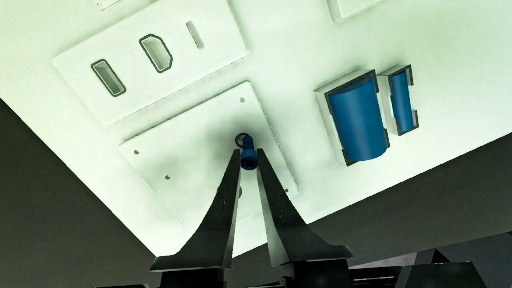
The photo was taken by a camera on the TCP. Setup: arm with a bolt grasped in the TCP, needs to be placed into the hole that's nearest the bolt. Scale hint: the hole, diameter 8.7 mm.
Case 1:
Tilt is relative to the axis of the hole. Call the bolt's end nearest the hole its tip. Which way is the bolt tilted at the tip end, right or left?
Right

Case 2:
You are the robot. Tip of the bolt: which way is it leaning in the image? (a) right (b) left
a
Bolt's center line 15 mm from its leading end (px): [248, 151]
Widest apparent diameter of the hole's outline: 11 px
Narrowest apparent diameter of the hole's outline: 10 px
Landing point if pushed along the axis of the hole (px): [247, 138]

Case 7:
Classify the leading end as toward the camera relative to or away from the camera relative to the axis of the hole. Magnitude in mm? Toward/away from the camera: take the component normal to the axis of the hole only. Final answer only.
1 mm toward
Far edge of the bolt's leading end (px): [248, 144]

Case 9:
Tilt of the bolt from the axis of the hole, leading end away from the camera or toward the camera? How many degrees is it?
13 degrees toward

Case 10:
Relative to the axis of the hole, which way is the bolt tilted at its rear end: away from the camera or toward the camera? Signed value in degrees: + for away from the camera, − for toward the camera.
+13
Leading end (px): [247, 139]
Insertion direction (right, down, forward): [-0.12, -0.35, 0.93]
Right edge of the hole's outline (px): [248, 139]
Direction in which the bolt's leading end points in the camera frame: [-0.07, -0.56, 0.82]
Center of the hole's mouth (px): [243, 140]
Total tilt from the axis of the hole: 14 degrees
